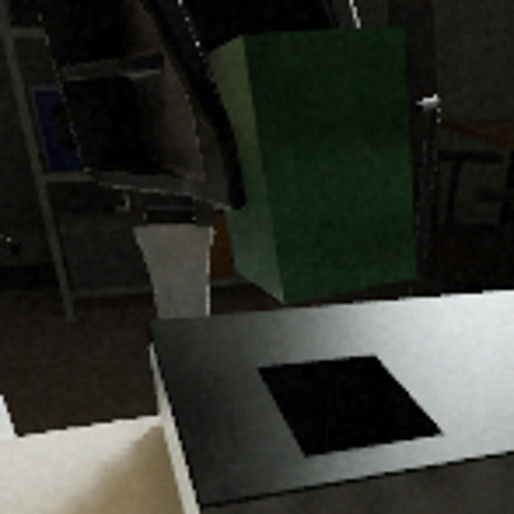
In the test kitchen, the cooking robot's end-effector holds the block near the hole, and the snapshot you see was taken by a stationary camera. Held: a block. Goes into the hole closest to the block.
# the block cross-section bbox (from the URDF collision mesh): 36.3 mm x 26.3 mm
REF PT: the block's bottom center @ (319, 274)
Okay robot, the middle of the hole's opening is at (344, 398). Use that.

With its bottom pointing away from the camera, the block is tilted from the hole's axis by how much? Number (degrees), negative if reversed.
-6
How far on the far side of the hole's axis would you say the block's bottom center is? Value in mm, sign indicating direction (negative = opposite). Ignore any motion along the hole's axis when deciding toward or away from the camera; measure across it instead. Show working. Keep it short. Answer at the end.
Bottom at (319, 274), hole at (344, 398)
Gap along the axis ≈ 24.6 mm
Pushed straight in, it lands at (318, 383)
Its miss has a component of 14.7 px away from the camera
Scale that way ≈ 2.09 px/mm
Offset = 14.7 / 2.09 = 7.0 mm
So: 7.0
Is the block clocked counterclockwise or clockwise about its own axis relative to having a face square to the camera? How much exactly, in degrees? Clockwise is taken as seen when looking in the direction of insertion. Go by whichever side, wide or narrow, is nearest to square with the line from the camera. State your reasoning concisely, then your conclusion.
Across its bottom, its midline runs from (257, 285) to (377, 263)
Square to the camera, that would run from (255, 281) to (383, 267)
So it's rolled about 18° counterclockwise
So: counterclockwise, 18°
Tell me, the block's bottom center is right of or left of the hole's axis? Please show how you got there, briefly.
Bottom at (319, 274), hole at (344, 398)
Gap along the axis ≈ 24.6 mm
Pushed straight in, it lands at (318, 383)
Its miss has a component of 26.4 px left
Scale that way ≈ 4.48 px/mm
Offset = 26.4 / 4.48 = 5.9 mm
So: left
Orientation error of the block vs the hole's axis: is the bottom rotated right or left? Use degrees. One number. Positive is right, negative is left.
8
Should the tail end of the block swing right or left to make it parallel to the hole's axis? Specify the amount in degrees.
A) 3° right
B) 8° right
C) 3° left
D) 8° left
B
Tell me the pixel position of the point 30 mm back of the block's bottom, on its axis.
(297, 103)
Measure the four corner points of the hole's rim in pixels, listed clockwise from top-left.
(256, 367), (374, 354), (445, 434), (304, 457)
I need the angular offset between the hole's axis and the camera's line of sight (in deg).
62°
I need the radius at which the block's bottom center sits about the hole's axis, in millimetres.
9.2 mm
